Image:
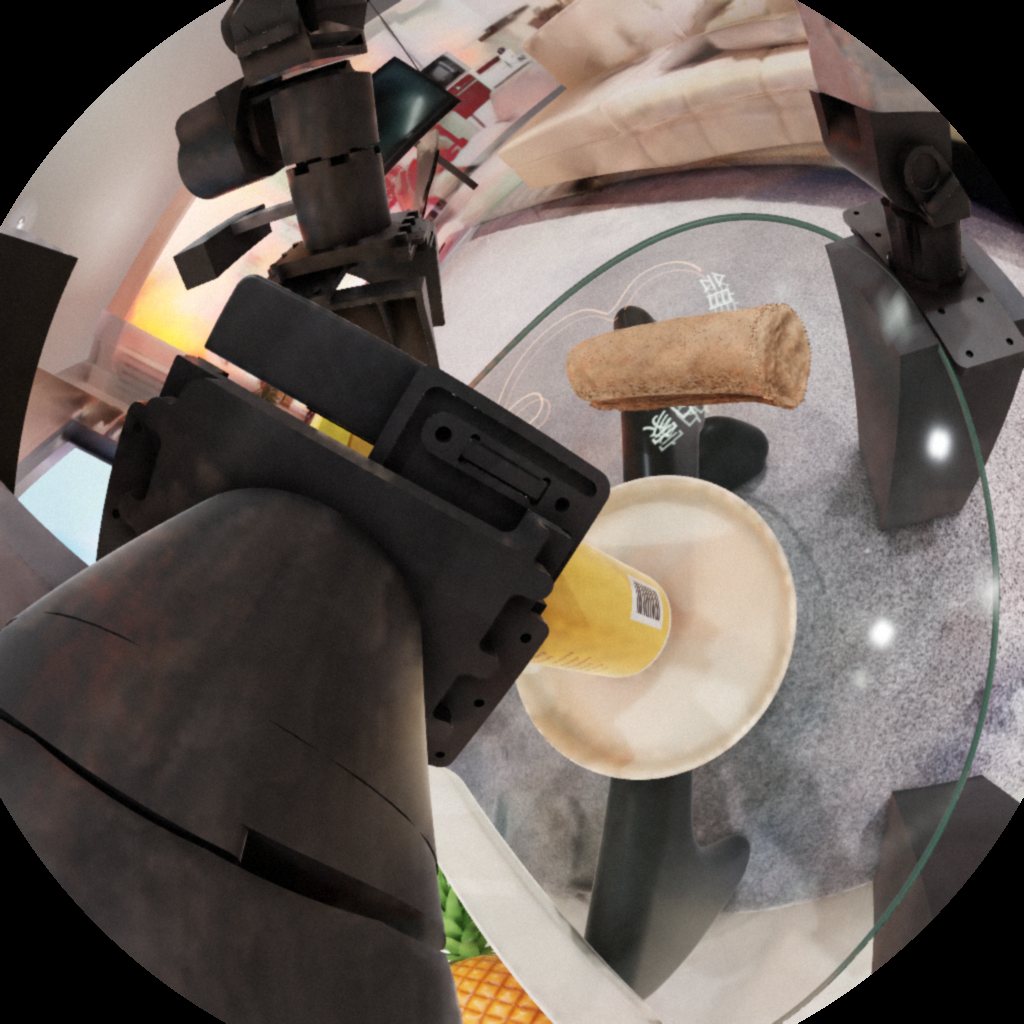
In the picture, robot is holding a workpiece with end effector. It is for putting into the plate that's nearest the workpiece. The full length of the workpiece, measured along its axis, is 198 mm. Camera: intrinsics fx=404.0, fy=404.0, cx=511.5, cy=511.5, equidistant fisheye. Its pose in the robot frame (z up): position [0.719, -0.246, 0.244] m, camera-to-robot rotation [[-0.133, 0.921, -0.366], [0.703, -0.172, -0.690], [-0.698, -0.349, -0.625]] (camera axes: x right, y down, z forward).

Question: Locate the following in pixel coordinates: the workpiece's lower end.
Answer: (624, 624)

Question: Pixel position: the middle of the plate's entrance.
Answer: (629, 621)

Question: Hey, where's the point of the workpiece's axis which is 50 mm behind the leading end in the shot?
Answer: (571, 606)

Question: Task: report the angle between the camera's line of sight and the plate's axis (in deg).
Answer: 30 degrees

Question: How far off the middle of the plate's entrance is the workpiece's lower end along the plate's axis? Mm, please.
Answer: 4.5 mm

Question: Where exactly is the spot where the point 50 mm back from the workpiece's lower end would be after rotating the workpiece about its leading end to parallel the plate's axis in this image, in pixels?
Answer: (576, 611)

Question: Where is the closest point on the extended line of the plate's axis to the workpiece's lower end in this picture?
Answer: (625, 620)

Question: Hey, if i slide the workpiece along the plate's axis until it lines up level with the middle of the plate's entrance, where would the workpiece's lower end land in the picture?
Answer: (627, 625)

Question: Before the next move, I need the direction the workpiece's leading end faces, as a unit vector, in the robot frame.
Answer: [0.05, 0.08, -1.00]

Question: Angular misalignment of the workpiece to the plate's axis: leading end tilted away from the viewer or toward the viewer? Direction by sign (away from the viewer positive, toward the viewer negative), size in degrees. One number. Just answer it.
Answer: -5

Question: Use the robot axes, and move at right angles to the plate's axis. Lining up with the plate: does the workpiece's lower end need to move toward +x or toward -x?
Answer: -x

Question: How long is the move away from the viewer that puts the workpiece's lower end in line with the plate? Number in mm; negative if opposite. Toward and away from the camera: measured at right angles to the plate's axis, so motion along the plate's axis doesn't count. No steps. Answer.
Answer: -0.2

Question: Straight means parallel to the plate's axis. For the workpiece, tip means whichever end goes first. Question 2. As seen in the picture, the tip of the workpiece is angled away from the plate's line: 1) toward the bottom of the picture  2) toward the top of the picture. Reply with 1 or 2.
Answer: 1

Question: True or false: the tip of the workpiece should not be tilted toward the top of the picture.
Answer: False

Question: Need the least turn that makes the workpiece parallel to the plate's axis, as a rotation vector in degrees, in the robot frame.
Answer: [-4, 3, 0]
